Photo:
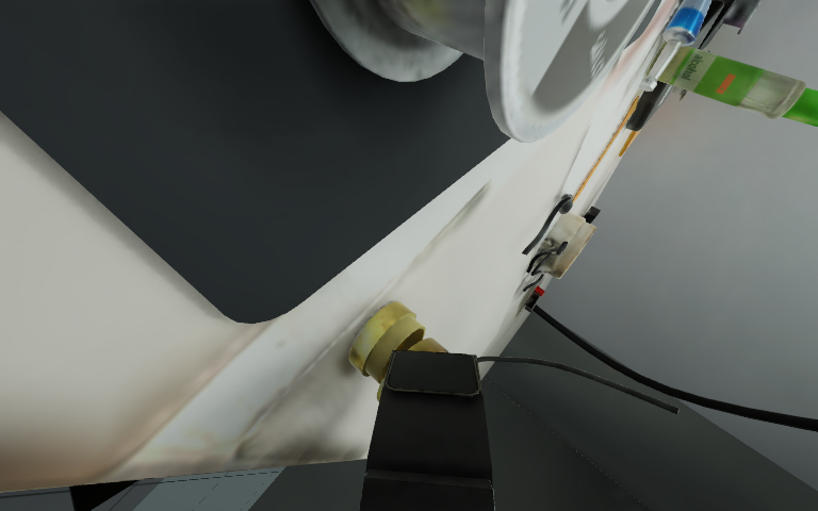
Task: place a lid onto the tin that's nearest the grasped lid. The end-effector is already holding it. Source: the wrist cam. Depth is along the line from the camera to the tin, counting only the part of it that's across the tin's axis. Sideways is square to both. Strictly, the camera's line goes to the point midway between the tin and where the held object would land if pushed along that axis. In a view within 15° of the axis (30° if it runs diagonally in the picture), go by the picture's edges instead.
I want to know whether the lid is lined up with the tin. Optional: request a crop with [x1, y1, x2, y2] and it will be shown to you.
[330, 280, 480, 430]
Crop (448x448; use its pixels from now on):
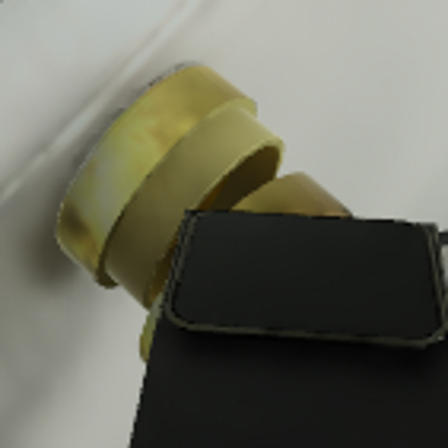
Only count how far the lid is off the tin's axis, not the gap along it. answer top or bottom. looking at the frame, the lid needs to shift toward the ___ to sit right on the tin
top
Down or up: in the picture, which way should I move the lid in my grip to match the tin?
up
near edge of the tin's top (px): (197, 204)
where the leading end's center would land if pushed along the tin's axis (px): (203, 243)
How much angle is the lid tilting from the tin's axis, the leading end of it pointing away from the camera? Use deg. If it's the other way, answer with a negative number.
7
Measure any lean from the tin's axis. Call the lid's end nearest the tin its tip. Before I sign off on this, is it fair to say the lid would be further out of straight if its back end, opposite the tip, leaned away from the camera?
No
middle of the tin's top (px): (218, 224)
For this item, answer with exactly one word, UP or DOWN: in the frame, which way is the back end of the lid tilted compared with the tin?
DOWN
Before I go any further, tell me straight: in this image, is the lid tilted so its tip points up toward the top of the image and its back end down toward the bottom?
Yes
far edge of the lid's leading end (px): (261, 294)
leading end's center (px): (233, 270)
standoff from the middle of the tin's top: 5.0 mm
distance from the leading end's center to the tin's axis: 3.0 mm
